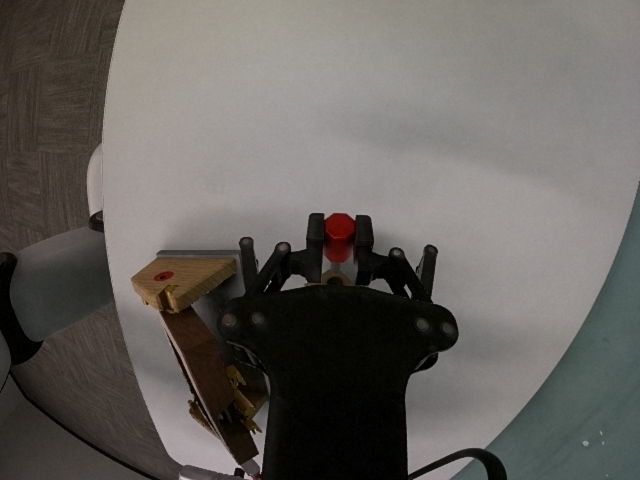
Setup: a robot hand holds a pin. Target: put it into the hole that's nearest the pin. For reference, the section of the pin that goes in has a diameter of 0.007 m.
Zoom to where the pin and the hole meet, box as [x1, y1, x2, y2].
[280, 220, 380, 320]
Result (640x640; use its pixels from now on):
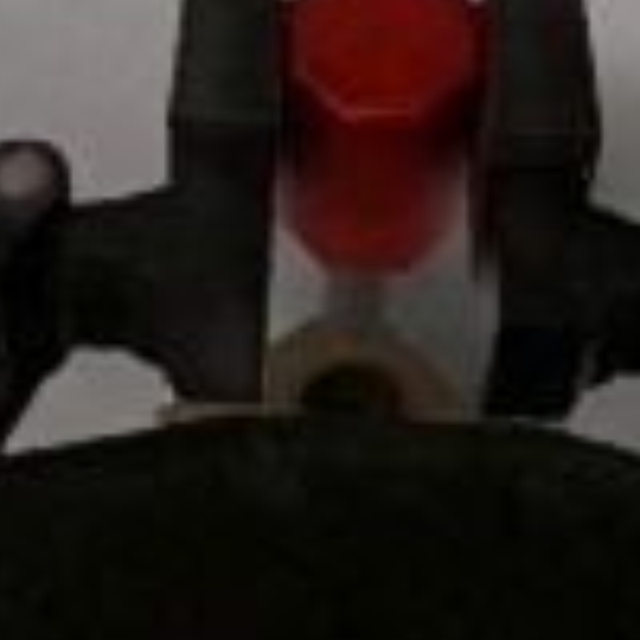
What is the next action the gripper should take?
Tilt the pin's tail end 4° left and 15° away from the camera, pivoting on its leading end. Move the pin 4.9 mm away from the camera. Then guide it straight in.
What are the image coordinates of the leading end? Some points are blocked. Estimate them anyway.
[353, 317]
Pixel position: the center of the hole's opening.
[351, 405]
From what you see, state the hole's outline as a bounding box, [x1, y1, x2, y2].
[298, 363, 404, 449]
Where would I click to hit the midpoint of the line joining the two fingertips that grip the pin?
[378, 25]
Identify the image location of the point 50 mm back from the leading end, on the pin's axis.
[381, 64]
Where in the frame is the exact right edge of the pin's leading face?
[386, 316]
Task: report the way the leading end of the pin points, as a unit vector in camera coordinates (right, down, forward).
[0.00, 0.49, 0.87]
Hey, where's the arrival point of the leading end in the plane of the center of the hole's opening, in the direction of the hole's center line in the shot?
[359, 441]
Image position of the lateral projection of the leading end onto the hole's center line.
[344, 281]
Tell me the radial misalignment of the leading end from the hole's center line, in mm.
4.9 mm
